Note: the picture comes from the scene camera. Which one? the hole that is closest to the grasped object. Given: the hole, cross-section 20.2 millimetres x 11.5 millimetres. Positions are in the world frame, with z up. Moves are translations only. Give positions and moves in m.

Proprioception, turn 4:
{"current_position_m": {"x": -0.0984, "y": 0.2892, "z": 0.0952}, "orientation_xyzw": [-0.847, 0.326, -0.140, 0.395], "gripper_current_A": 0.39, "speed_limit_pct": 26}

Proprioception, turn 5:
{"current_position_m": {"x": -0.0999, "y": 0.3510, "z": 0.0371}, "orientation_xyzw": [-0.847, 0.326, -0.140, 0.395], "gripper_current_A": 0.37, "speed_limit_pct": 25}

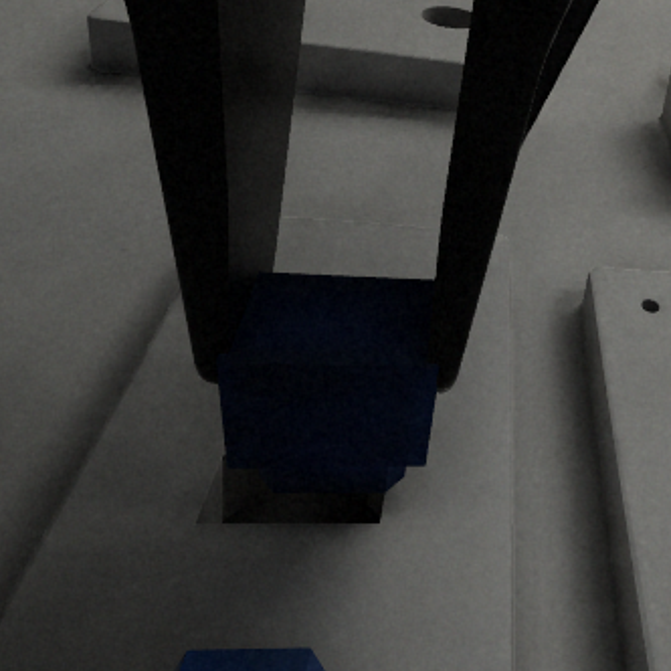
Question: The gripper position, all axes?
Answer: {"x": -0.0999, "y": 0.3510, "z": 0.0371}
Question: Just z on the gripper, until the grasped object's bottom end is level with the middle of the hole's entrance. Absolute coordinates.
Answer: {"x": -0.0999, "y": 0.3510, "z": 0.0338}
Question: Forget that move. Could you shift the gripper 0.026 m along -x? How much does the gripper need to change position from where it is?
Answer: {"x": -0.0260, "y": 0.0000, "z": 0.0000}
